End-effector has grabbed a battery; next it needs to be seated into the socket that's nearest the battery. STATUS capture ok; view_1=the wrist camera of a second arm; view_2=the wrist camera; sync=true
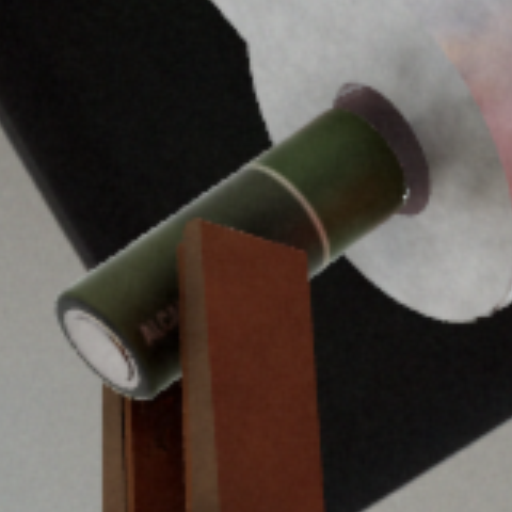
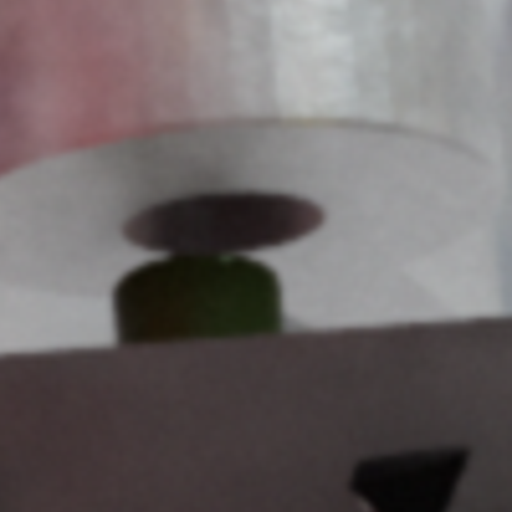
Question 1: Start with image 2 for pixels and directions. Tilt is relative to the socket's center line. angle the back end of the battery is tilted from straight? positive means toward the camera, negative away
+6°

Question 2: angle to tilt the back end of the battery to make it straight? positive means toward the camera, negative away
-6°

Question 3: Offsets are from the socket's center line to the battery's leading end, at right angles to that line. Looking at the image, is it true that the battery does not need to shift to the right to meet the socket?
No

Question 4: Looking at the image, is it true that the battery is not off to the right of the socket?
Yes

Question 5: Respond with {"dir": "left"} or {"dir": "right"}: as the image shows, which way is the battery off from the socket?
{"dir": "left"}
